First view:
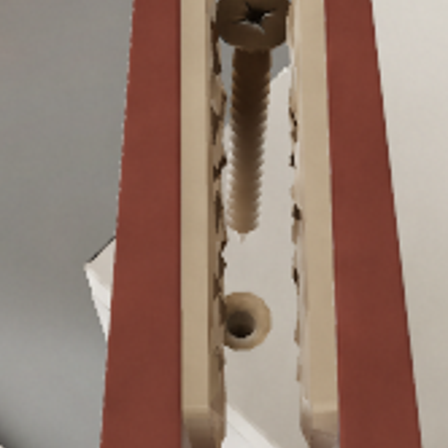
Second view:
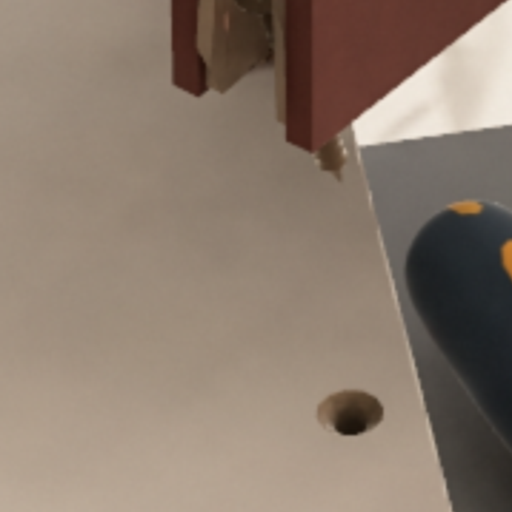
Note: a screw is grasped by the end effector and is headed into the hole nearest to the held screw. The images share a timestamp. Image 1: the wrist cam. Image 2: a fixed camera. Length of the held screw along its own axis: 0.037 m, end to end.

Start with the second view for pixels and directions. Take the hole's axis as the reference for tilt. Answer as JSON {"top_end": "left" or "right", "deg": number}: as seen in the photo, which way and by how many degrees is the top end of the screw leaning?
{"top_end": "left", "deg": 12}

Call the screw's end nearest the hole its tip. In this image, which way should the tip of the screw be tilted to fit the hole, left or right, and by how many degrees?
Left, 12 degrees

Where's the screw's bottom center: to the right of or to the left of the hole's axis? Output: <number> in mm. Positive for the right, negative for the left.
0

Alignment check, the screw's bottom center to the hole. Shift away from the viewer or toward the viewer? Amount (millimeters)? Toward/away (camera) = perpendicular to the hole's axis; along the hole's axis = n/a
Away, 1 mm

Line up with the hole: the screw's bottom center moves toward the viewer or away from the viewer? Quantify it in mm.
Away, 1 mm

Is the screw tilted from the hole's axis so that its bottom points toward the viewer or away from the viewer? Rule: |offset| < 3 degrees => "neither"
Away

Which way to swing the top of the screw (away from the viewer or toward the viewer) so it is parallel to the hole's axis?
Away
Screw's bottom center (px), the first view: (241, 244)
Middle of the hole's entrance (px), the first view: (241, 320)
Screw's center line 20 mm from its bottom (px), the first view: (248, 130)
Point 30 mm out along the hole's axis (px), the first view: (244, 260)
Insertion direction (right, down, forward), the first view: [-0.03, 0.33, 0.94]
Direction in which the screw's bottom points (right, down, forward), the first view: [-0.05, 0.59, 0.80]
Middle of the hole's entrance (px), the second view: (349, 412)
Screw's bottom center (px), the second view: (341, 183)
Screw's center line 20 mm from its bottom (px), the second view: (300, 76)
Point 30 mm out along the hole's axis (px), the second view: (342, 214)
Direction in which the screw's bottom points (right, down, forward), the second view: [0.21, 0.55, 0.81]
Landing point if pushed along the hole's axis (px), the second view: (350, 416)
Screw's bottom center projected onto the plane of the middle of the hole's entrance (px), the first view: (238, 317)
